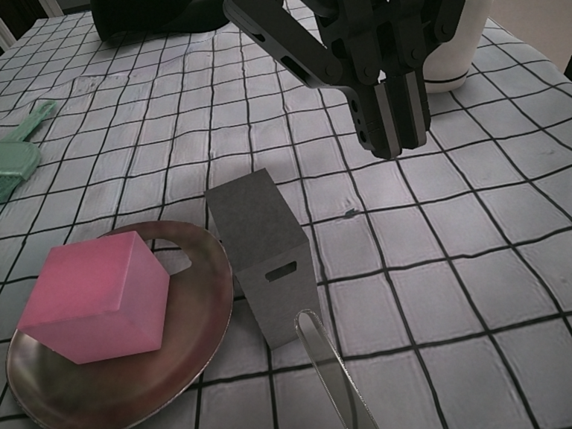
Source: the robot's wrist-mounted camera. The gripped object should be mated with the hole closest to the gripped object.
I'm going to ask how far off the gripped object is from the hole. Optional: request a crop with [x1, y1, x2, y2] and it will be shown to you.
[200, 229, 400, 429]
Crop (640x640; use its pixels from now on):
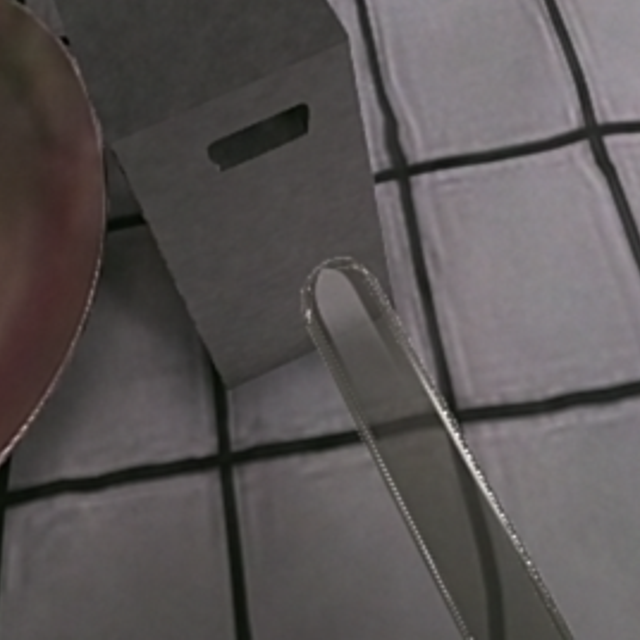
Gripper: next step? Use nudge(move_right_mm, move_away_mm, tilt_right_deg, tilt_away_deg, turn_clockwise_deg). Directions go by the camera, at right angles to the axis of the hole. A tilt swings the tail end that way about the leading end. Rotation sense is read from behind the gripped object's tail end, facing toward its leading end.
nudge(0.1, -10.0, -1, 1, 19)
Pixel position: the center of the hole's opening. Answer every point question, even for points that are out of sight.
[260, 138]
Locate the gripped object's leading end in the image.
[324, 267]
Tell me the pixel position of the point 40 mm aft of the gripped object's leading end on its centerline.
[487, 576]
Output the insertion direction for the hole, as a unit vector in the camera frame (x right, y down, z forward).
[-0.38, -0.65, 0.66]
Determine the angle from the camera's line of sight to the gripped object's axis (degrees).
62.1°
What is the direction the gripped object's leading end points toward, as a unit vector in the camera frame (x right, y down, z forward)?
[-0.40, -0.62, 0.67]
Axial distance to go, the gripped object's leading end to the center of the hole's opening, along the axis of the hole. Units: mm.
15.4 mm
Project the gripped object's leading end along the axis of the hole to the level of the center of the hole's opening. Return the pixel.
[278, 175]
